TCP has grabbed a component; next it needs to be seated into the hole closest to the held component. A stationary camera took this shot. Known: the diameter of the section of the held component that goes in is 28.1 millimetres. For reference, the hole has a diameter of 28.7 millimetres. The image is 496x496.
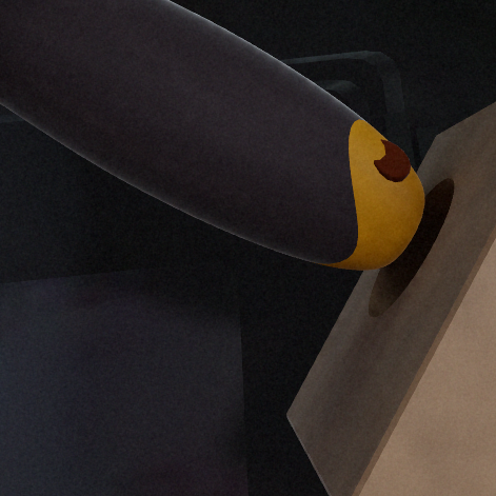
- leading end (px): (410, 233)
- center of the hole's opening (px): (409, 247)
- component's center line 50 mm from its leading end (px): (152, 93)
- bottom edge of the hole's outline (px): (369, 315)
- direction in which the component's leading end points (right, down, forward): [0.87, 0.44, 0.19]
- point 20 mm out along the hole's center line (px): (313, 192)
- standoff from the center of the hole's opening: 2 mm
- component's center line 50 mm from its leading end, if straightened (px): (156, 86)
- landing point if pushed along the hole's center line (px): (417, 237)
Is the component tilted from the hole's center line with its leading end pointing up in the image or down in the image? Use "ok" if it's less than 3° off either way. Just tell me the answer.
ok
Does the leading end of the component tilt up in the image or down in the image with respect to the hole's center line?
up
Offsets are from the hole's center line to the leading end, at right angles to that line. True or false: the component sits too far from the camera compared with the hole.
False
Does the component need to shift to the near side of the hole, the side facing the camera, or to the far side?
far
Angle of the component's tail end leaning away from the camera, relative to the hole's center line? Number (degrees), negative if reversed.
-1
